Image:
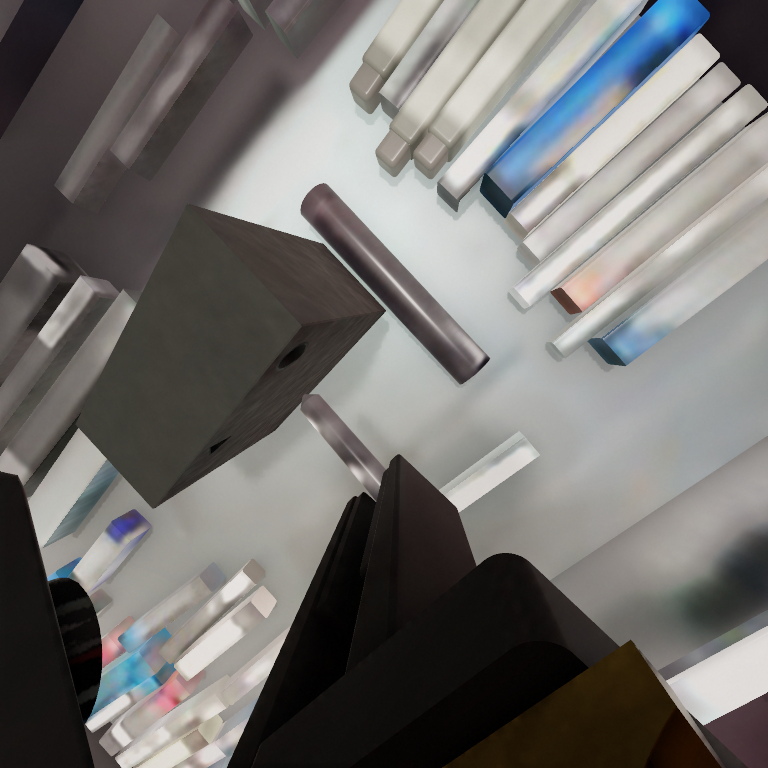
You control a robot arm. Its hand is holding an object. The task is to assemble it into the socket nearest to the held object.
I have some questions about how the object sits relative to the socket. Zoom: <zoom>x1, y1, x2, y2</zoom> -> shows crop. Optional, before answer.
<zoom>190, 330, 370, 510</zoom>
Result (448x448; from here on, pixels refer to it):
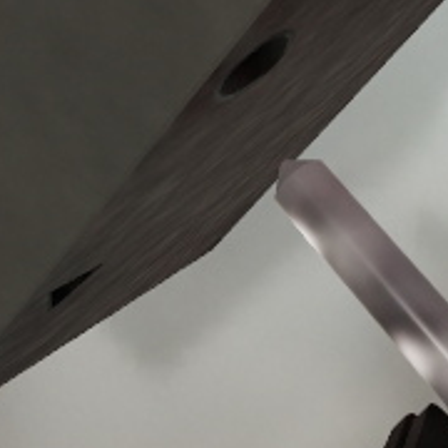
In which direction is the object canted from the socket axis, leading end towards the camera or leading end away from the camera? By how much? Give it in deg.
13° away
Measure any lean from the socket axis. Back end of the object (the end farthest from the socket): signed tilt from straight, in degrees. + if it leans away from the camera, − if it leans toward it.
-13°
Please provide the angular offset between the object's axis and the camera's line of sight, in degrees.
68
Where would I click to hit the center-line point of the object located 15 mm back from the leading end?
(356, 246)
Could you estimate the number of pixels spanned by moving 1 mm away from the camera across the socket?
2.0
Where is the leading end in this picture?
(283, 162)
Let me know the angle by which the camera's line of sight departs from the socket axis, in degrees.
75
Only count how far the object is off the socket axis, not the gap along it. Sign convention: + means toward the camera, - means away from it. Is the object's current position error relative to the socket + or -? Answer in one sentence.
The error is -.
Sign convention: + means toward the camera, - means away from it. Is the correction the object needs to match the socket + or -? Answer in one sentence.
The correction is +.
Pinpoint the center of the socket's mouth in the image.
(254, 66)
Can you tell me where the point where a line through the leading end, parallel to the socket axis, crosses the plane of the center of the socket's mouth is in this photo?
(223, 98)
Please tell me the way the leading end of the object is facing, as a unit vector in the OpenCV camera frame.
[-0.67, -0.70, 0.24]
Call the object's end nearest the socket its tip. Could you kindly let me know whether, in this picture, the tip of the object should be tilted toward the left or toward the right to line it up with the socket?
The tip should be tilted toward the left.
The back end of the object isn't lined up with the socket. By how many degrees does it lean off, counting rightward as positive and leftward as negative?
-2°
